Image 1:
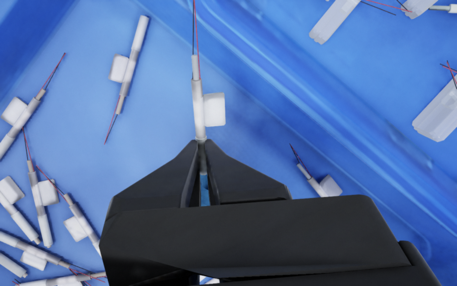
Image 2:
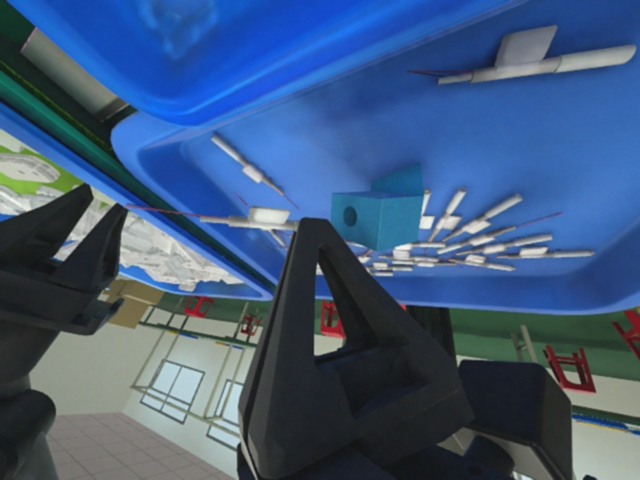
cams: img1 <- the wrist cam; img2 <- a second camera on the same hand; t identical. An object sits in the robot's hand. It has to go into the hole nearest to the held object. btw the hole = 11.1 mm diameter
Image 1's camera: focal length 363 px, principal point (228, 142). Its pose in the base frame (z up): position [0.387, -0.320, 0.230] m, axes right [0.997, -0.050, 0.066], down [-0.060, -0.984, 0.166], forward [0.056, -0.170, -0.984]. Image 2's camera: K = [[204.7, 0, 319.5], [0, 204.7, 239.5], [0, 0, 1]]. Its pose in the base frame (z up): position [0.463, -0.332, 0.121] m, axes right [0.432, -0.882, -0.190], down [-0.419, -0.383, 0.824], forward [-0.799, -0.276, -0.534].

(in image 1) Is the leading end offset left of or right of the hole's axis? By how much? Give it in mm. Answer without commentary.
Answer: left, 3.9 mm
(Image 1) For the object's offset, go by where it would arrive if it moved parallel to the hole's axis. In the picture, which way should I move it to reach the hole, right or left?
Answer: right
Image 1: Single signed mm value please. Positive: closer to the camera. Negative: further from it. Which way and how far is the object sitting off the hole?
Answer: 3.4
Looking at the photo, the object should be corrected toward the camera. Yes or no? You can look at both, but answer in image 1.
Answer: No
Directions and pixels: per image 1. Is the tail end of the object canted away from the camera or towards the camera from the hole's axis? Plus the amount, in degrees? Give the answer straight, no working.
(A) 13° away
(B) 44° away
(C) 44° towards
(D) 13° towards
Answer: A
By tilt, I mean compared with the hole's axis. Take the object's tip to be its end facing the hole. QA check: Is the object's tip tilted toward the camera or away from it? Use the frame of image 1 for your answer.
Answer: The tip is tilted 13° toward the camera.
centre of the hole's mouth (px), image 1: (212, 181)
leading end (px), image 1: (203, 172)
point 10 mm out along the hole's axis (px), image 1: (211, 169)
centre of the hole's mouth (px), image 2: (349, 216)
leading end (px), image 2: (330, 228)
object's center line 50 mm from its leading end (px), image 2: (223, 219)
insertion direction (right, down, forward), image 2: [0.83, -0.16, 0.53]
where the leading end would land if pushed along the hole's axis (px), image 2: (348, 225)
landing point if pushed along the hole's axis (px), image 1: (204, 187)
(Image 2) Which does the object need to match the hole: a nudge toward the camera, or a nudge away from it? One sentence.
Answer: It needs a nudge toward the camera.
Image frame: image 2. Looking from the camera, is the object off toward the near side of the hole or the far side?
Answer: Far side
